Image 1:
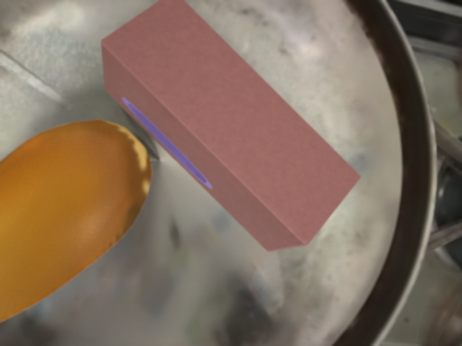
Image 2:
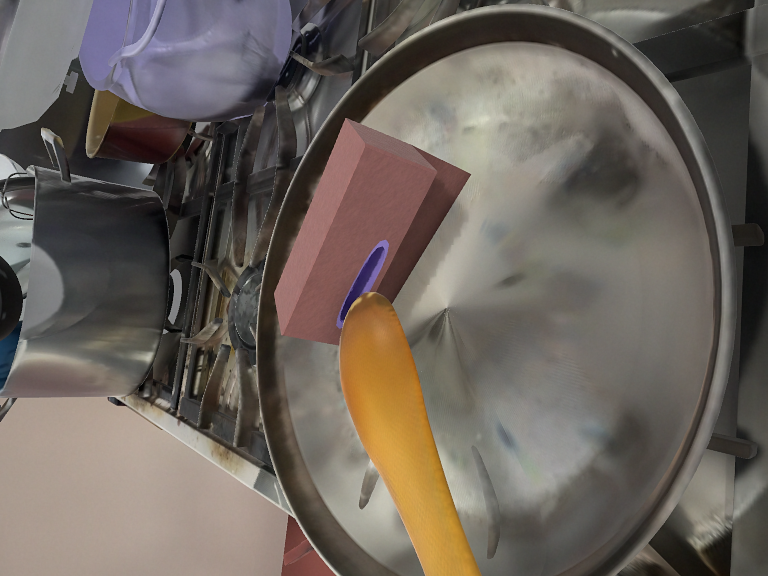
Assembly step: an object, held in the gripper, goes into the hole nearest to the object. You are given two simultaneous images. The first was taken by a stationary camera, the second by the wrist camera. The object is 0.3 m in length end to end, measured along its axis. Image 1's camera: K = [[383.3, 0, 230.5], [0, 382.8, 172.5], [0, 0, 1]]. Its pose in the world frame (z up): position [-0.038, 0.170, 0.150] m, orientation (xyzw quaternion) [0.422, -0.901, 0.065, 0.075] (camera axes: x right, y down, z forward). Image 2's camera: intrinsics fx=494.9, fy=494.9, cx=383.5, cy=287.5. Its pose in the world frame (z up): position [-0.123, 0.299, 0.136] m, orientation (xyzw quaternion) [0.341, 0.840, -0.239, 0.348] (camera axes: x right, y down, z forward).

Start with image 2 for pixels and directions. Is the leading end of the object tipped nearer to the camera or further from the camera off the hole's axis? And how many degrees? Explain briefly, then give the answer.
Leading end at (351, 310)
50 mm back along its center line: (383, 394)
If it were straight, that would be at (382, 393)
The difference has a component of 0.9 px further from the camera
At about 1.88 px/mm, that's 0.9 / 1.88 = 0.5 mm
Its back end leans asin(0.5 / 50) = 1° that way, so its leading end points nearer to the camera
So: Nearer, 1 degree

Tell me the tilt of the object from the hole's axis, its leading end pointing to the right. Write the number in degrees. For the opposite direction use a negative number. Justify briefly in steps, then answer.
Leading end at (351, 310)
50 mm back along its center line: (383, 394)
If it were straight, that would be at (382, 393)
The difference has a component of 0.3 px to the right
At about 2.83 px/mm, that's 0.3 / 2.83 = 0.1 mm
Its back end leans asin(0.1 / 50) = 0° that way
So: 0

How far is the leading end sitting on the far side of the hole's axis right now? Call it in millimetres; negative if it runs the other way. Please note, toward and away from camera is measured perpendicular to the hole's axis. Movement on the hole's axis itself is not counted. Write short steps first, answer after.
Image 2: leading end at (351, 310), hole at (362, 286)
Image 1: leading end at (135, 138), hole at (167, 143)
Let g be the gap along the axis, d the offset away from image 2's camera, and s the offset to the right in image 2
s ≈ -8.5 mm
In image 2 it looks 7.8 mm out along the axis: 0.6 g + 0.8 d + 0.03 s = 7.8
In image 1 it looks 7.2 mm out along the axis: 0.95 g + 0.25 d + 0.2 s = 7.2
Solving: g = 8.4 mm, d = 3.8 mm
So: 3.8
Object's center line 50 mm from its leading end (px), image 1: (16, 237)
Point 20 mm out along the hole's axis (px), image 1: (127, 178)
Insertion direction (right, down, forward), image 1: [0.65, -0.66, 0.38]
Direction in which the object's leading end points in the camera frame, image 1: [0.66, -0.66, 0.37]
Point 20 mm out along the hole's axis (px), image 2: (373, 312)
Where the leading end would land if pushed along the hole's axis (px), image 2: (346, 299)
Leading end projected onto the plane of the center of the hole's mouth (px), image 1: (152, 124)

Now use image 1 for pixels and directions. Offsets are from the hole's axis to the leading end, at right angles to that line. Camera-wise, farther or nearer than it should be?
Nearer

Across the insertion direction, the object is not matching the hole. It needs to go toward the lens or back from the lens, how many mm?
Back from the lens, 2.0 mm.
